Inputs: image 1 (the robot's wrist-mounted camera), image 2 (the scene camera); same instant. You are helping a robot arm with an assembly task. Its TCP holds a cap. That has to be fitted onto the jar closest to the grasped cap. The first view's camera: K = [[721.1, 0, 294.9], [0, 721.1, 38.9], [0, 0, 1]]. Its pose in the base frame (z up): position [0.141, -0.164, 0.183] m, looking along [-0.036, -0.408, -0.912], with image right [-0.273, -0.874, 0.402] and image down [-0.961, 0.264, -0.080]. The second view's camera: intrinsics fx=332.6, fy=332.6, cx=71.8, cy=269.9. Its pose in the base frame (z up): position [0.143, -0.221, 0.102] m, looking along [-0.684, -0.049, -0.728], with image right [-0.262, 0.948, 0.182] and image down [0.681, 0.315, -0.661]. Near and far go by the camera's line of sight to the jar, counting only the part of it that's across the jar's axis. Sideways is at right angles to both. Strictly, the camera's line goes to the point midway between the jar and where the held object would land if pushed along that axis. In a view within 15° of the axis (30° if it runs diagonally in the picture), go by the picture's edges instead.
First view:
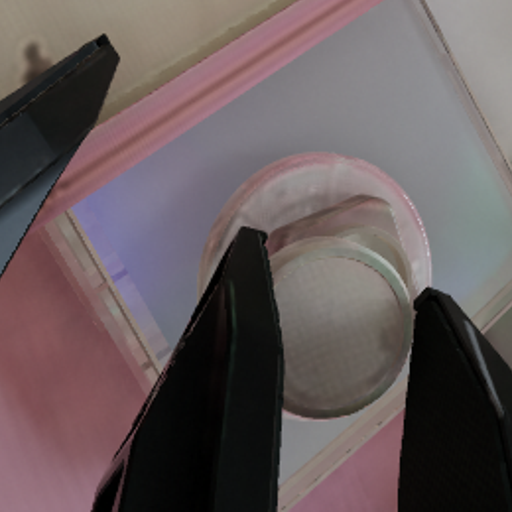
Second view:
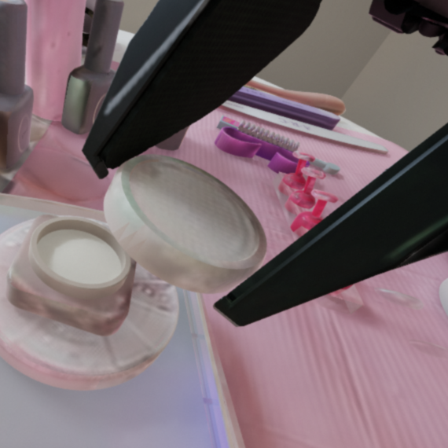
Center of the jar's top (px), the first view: (360, 285)
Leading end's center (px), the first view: (320, 321)
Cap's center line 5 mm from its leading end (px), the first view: (329, 329)
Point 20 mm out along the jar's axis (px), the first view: (413, 310)
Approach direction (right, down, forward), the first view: [-0.40, 0.08, 0.91]
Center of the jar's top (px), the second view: (81, 249)
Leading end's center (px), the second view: (175, 229)
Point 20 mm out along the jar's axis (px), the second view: (100, 180)
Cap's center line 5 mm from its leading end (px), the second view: (189, 210)
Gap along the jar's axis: 18 mm
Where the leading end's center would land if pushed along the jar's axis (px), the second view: (145, 284)
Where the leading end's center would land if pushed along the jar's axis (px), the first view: (282, 296)
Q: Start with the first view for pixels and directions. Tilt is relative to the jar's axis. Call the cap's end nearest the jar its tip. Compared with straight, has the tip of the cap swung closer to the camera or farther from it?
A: farther
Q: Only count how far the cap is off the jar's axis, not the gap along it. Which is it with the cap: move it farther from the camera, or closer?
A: Move it farther from the camera, 15 mm.
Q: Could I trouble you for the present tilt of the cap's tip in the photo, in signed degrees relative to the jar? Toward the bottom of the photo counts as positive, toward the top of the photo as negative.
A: -5°
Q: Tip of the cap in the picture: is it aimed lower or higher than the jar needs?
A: higher
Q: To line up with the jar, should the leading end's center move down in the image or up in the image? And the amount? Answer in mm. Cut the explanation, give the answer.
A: Up, 9 mm
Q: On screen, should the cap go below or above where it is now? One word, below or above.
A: above
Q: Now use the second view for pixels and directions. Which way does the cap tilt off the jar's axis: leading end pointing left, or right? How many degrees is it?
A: Left, 8°
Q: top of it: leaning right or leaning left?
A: right
